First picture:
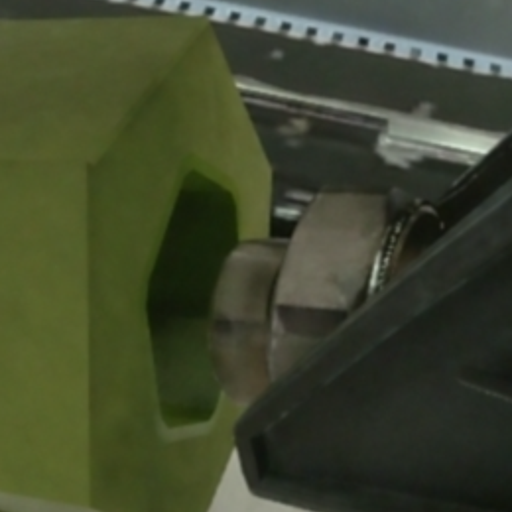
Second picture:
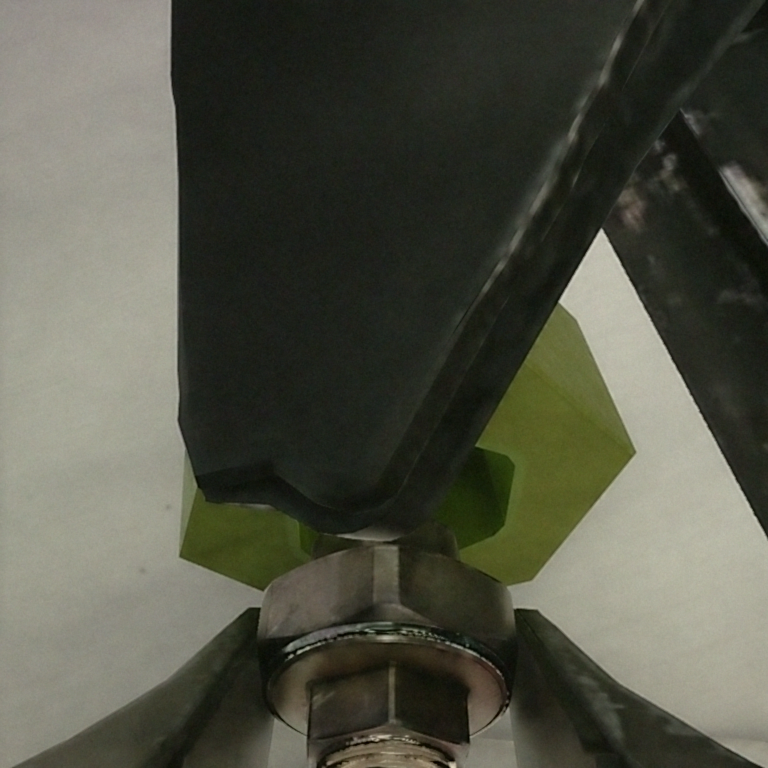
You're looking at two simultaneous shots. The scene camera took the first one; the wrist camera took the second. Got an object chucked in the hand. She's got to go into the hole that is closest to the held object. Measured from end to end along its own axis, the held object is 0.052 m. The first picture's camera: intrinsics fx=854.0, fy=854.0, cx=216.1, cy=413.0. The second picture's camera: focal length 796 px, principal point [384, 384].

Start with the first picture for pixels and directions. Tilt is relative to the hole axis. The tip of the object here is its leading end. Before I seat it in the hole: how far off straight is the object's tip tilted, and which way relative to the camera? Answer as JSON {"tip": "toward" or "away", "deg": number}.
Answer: {"tip": "away", "deg": 9}

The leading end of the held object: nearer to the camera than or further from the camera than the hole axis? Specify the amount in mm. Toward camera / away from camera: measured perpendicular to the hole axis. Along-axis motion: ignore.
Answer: nearer, 4 mm

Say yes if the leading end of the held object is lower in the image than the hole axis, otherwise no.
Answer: yes

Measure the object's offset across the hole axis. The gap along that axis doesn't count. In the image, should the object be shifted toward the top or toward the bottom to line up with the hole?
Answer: Toward the top
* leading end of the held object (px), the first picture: [243, 319]
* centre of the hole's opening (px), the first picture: [201, 304]
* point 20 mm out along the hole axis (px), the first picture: [317, 314]
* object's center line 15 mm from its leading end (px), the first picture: [330, 327]
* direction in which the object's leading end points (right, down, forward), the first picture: [-0.88, -0.14, 0.46]
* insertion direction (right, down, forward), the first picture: [-0.94, -0.12, 0.32]
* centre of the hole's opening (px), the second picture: [404, 508]
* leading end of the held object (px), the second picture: [387, 550]
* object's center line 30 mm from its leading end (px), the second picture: [386, 710]
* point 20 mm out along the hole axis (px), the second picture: [421, 603]
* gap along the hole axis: 9 mm
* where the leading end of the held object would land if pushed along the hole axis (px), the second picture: [381, 509]
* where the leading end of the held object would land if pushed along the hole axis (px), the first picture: [192, 314]

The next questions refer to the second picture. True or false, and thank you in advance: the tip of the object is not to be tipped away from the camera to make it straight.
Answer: True

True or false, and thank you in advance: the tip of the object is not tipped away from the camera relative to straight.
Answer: False

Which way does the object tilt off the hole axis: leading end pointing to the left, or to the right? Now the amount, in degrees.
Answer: right, 8 degrees

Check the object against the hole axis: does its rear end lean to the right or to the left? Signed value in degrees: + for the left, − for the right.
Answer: +8
